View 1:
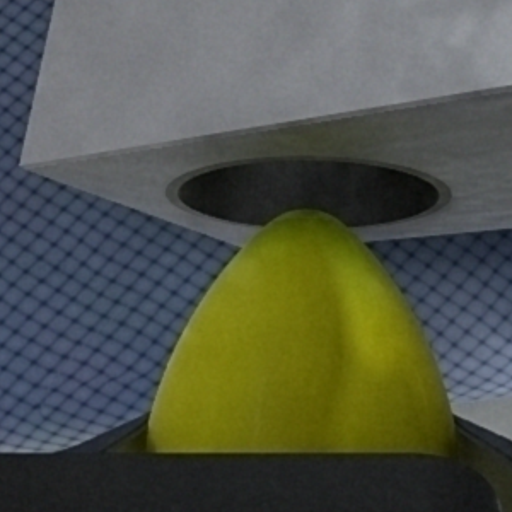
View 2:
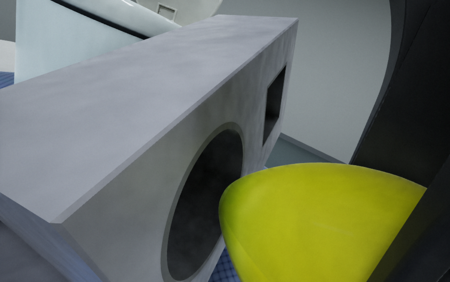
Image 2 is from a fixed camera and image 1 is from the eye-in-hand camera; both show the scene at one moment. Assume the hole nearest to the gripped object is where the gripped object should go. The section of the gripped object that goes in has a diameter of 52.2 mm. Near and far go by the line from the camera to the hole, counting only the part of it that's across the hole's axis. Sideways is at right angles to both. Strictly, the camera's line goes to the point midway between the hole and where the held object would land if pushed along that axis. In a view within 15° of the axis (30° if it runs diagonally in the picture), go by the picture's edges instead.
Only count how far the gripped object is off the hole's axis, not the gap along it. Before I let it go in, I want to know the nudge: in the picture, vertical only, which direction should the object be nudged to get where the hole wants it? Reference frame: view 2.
Down
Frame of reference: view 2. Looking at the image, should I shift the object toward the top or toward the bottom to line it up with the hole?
Shift it toward the bottom of the image.
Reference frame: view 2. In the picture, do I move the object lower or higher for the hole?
Move it lower in the picture.
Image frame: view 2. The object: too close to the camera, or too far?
Too close
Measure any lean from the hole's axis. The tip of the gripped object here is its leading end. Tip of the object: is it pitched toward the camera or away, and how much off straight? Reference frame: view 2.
Toward, 4°
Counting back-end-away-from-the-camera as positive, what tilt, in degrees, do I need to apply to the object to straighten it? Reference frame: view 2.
-4 degrees
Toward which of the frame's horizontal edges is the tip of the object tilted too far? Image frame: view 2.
Toward the top edge
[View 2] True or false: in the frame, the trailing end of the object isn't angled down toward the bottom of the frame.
False
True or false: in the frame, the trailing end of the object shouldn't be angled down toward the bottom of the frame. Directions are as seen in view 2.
True
